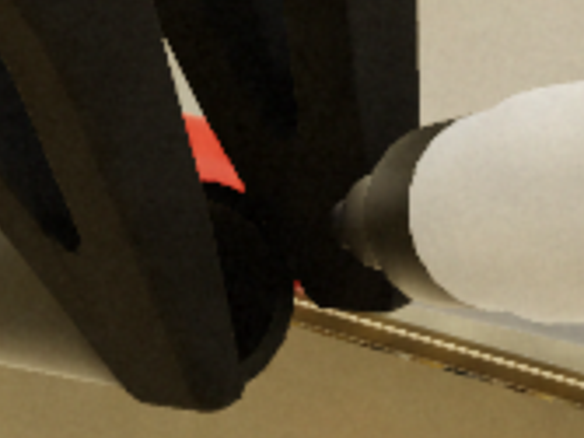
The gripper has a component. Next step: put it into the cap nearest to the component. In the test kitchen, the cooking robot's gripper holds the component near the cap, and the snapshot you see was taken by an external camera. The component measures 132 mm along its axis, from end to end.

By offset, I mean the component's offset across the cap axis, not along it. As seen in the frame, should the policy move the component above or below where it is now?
Below
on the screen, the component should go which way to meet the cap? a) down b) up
a
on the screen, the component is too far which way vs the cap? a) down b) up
b
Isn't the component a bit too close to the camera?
No
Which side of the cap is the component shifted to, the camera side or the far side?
The far side, 1.0 mm.
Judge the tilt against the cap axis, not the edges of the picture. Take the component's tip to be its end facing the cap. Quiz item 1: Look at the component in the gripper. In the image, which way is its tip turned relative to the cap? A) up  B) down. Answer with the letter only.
B
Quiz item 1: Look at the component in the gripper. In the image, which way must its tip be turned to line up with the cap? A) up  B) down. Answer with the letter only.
A
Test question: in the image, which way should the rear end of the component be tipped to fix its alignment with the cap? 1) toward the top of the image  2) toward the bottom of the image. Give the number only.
2
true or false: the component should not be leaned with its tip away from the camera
true
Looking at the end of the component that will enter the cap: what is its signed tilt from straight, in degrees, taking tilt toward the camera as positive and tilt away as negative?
-5°
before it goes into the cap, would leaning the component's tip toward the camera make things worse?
no
